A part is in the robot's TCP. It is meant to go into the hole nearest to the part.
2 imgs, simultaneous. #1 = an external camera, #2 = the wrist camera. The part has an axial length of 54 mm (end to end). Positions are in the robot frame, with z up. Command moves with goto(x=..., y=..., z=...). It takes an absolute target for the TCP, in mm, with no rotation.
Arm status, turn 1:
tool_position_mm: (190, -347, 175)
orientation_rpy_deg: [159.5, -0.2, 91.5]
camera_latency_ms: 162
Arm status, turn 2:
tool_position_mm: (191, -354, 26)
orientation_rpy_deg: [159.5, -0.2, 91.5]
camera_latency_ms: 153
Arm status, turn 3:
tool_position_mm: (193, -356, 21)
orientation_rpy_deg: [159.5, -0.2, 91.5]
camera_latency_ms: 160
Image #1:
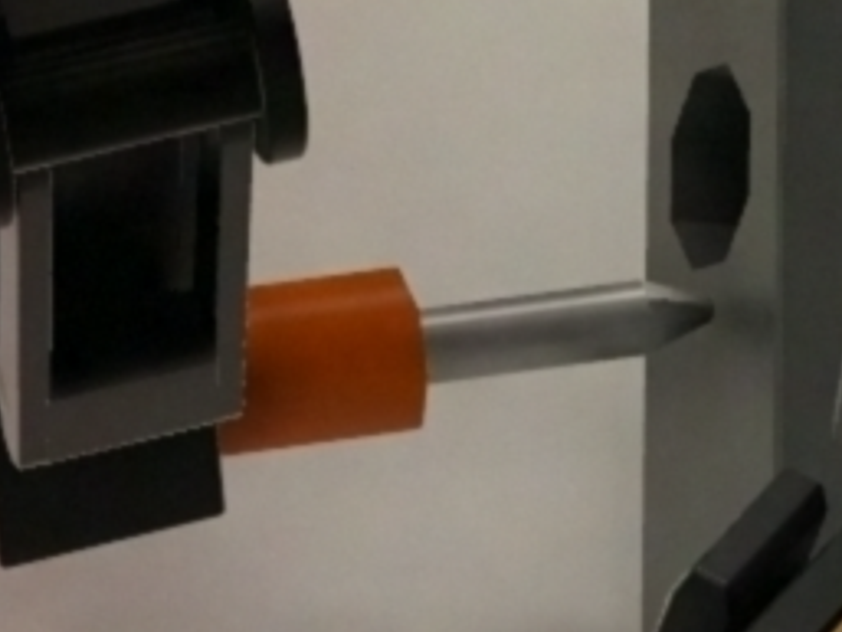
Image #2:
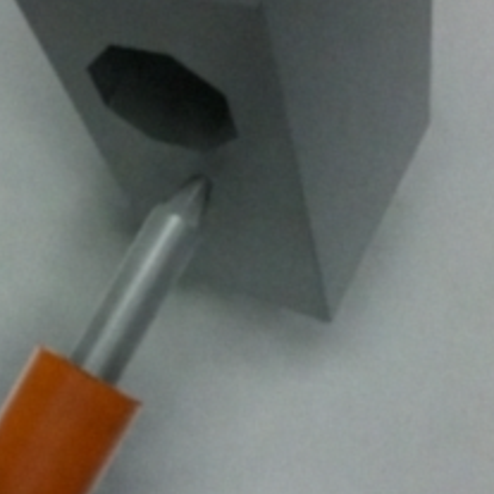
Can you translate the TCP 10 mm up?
goto(x=193, y=-356, z=31)
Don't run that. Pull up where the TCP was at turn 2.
(191, -354, 26)
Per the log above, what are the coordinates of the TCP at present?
(193, -356, 21)
